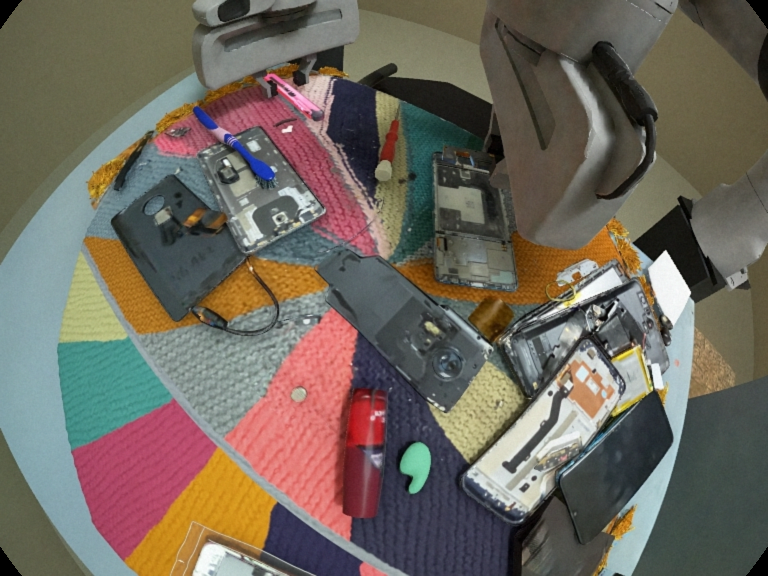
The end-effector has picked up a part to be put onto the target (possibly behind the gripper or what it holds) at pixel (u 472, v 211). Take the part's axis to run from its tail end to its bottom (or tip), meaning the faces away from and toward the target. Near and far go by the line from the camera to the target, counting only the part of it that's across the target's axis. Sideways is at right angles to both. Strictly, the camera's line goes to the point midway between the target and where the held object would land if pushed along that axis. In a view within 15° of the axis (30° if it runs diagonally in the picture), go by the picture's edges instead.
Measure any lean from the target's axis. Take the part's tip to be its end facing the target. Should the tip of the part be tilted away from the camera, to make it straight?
No
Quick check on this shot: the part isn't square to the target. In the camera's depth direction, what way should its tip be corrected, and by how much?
Toward the camera, 3°
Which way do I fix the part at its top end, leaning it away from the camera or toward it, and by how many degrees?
Away from the camera, 3°
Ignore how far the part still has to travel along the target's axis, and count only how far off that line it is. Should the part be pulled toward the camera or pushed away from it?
pushed
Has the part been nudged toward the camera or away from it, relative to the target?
Toward it
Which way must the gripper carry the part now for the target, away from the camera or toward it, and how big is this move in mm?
Away from the camera, 6.3 mm.
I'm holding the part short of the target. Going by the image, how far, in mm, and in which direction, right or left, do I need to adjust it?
11.2 mm, right
